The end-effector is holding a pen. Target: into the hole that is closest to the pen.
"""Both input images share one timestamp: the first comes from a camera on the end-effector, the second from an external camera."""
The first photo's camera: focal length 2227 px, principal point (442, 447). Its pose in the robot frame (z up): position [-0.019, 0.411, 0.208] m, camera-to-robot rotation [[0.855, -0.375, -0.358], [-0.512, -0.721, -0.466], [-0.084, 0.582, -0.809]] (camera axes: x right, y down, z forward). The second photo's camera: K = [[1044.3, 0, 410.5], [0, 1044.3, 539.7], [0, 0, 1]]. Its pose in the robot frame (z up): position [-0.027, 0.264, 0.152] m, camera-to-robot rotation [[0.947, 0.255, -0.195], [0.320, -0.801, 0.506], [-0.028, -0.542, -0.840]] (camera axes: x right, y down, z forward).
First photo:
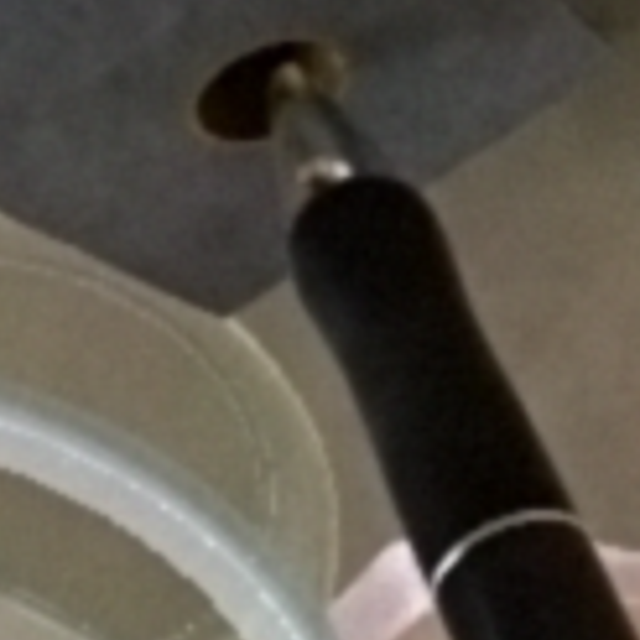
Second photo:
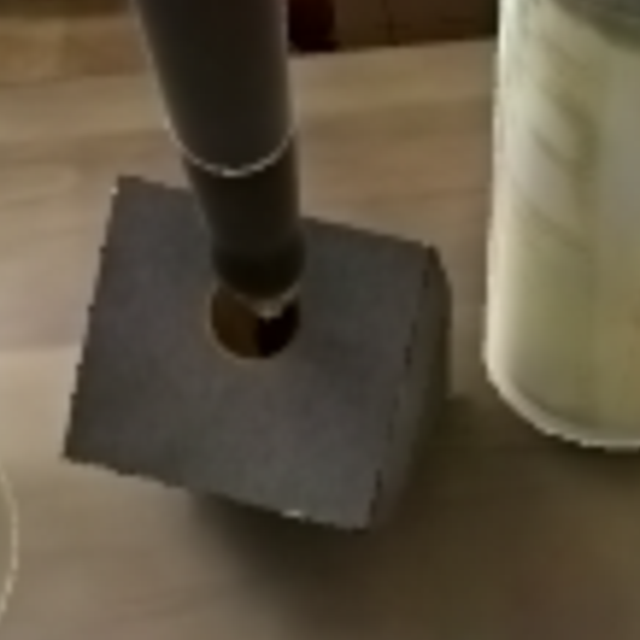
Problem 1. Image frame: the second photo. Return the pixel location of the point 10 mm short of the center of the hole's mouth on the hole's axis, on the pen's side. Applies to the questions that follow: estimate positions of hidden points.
(235, 304)

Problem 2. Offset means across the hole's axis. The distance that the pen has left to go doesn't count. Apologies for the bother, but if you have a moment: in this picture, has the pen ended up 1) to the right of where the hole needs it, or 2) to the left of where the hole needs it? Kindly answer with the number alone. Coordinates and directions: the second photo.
1

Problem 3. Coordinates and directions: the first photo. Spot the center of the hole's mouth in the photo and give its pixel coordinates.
(270, 92)

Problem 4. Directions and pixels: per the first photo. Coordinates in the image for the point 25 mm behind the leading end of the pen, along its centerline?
(382, 288)

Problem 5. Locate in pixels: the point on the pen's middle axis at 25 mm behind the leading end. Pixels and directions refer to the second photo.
(255, 236)

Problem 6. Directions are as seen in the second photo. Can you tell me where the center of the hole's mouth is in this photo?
(253, 314)

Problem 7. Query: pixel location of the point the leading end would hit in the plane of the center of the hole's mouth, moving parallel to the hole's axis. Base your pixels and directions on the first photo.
(283, 72)

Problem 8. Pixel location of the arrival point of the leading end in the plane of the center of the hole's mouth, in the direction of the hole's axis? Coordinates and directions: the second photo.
(270, 309)

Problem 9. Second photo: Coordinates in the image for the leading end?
(270, 308)

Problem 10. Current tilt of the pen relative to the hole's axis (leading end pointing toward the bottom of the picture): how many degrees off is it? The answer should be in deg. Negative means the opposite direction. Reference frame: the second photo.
11.5

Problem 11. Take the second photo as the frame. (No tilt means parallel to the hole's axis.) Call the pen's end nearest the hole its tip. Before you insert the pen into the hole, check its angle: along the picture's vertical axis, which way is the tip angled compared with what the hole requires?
Down

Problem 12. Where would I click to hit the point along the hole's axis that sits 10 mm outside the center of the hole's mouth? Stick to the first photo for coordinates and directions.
(312, 192)

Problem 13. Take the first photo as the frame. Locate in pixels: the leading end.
(285, 76)

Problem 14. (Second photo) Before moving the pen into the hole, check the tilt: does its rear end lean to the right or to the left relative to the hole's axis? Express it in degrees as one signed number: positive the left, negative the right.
-9.0

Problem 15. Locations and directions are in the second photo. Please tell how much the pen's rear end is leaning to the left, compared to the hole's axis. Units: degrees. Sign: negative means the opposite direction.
-9.0

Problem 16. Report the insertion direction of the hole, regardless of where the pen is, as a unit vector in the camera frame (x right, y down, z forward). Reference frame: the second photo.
[0.09, -0.09, 0.99]

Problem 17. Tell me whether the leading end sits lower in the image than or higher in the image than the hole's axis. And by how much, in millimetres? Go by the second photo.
1 mm higher
